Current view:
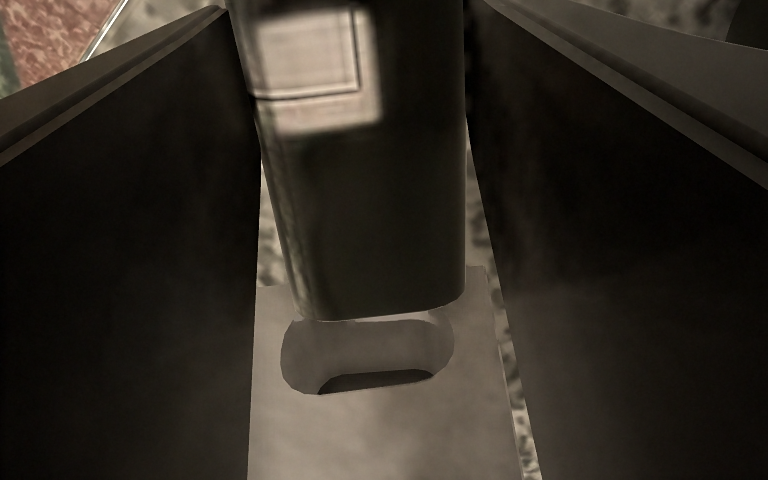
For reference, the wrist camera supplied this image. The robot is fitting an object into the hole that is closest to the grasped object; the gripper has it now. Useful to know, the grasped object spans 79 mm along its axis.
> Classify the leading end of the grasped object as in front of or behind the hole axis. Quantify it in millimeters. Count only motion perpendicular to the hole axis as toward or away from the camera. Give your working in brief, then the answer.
Leading end at (379, 292), hole at (366, 343)
Gap along the axis ≈ 14.0 mm
Pushed straight in, it lands at (387, 337)
Its miss has a component of 1.4 px away from the viewer
Scale that way ≈ 5.7 px/mm
Offset = 1.4 / 5.7 = 0.2 mm
Answer: Behind, 0.2 mm
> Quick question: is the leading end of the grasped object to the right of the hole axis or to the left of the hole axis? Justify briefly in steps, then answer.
Leading end at (379, 292), hole at (366, 343)
Gap along the axis ≈ 14.0 mm
Pushed straight in, it lands at (387, 337)
Its miss has a component of 21.1 px to the right
Scale that way ≈ 6.33 px/mm
Offset = 21.1 / 6.33 = 3.3 mm
Answer: Right
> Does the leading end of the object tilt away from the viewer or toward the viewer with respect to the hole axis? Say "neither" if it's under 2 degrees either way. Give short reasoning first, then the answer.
Leading end at (379, 292)
30 mm back along its center line: (356, 92)
If it were straight, that would be at (355, 144)
The difference has a component of 61.8 px away from the viewer
At about 6.48 px/mm, that's 61.8 / 6.48 = 9.5 mm
Its back end leans asin(9.5 / 30) = 18° that way, so its leading end points toward the viewer
Answer: Toward
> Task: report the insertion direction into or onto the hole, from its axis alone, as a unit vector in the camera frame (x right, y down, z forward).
[0.08, 0.58, 0.81]
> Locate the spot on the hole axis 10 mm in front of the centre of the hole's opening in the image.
(359, 312)
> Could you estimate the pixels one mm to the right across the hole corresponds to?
6.3
